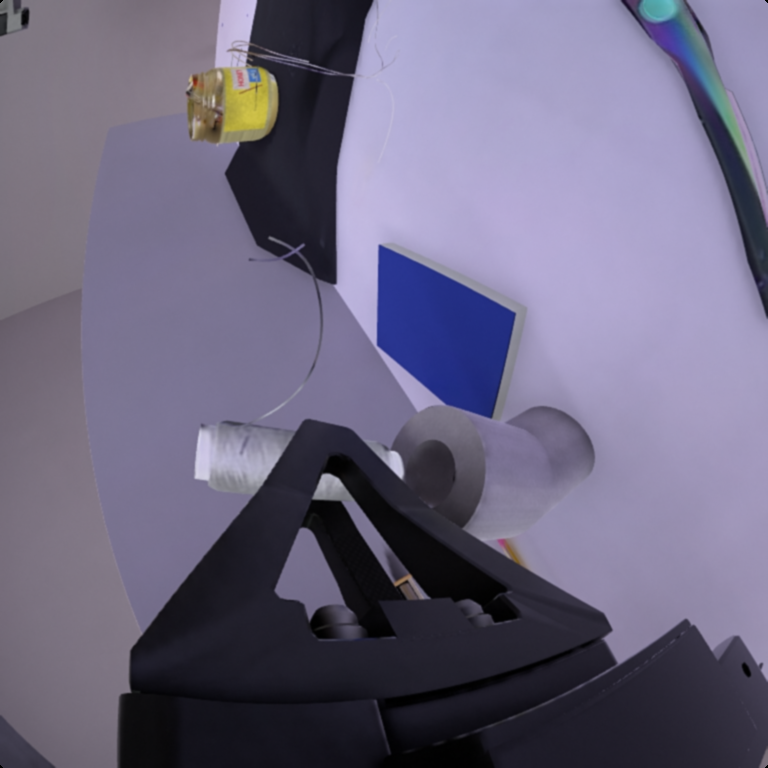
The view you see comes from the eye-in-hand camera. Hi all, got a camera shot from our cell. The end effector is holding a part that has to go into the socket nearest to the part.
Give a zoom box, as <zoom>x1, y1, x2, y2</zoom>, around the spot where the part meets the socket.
<zoom>160, 250, 510, 600</zoom>
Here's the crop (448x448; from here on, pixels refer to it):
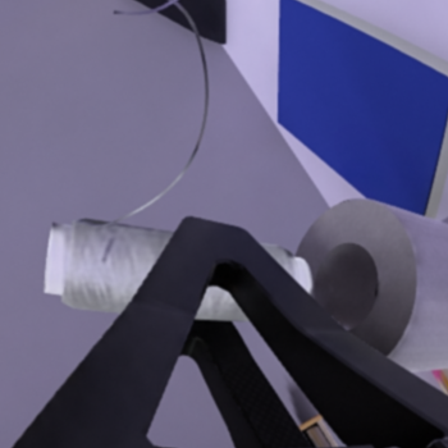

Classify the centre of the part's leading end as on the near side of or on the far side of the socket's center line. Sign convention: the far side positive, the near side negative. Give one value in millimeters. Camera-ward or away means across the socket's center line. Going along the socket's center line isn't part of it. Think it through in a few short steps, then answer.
Leading end at [296, 286], socket at [344, 286]
Gap along the axis ≈ 3.0 mm
Pushed straight in, it lands at [305, 287]
Its miss has a component of 37.9 px to the far side
Scale that way ≈ 2.88 px/mm
Offset = 37.9 / 2.88 = 13.2 mm
Answer: +13.2

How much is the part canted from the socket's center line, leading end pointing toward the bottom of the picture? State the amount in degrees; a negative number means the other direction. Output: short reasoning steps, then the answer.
Leading end at [296, 286]
50 mm back along its center line: [85, 264]
If it were straight, that would be at [93, 252]
The difference has a component of 13.9 px toward the bottom of the picture
At about 5.06 px/mm, that's 13.9 / 5.06 = 2.7 mm
Its tail end leans asin(2.7 / 50) = 3° that way, so its leading end points toward the top of the picture
Answer: -3

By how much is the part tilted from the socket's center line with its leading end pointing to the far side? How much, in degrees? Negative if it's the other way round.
-8
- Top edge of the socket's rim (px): [349, 242]
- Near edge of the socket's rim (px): [377, 290]
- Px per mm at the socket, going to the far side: 3.1
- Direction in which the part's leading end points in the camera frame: [0.86, 0.18, 0.48]
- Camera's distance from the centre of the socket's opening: 10.9 cm
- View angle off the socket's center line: 45°
